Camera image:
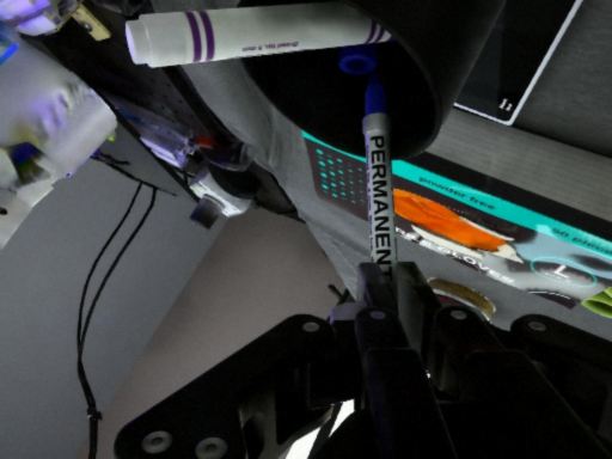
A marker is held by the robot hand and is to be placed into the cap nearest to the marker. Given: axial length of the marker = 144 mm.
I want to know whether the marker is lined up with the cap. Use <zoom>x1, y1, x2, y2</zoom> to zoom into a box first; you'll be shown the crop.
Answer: <zoom>310, 40, 430, 160</zoom>
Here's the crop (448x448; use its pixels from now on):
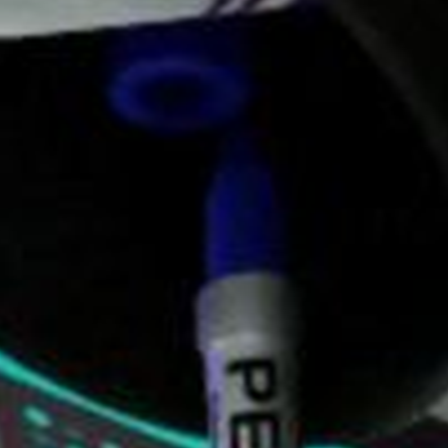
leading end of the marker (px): (238, 120)
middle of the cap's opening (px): (175, 97)
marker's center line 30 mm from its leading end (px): (251, 357)
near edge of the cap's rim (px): (176, 74)
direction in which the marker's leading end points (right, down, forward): [0.00, -0.96, 0.29]
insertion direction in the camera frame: [0.08, -0.98, 0.17]
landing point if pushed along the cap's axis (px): (240, 93)
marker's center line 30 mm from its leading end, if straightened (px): (225, 370)
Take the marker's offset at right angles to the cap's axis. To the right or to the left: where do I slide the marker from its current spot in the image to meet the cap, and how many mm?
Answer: To the left, 7.4 mm
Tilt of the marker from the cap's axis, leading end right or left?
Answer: left
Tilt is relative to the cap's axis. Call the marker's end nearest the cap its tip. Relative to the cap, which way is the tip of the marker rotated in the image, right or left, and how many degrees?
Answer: Left, 5.2 degrees
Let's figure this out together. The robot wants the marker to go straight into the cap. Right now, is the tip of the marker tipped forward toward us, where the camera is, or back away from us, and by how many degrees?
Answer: Back away from us, 6.2 degrees.
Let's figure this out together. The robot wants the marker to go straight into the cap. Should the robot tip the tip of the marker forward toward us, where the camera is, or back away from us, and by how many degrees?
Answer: Forward toward us, 6.2 degrees.
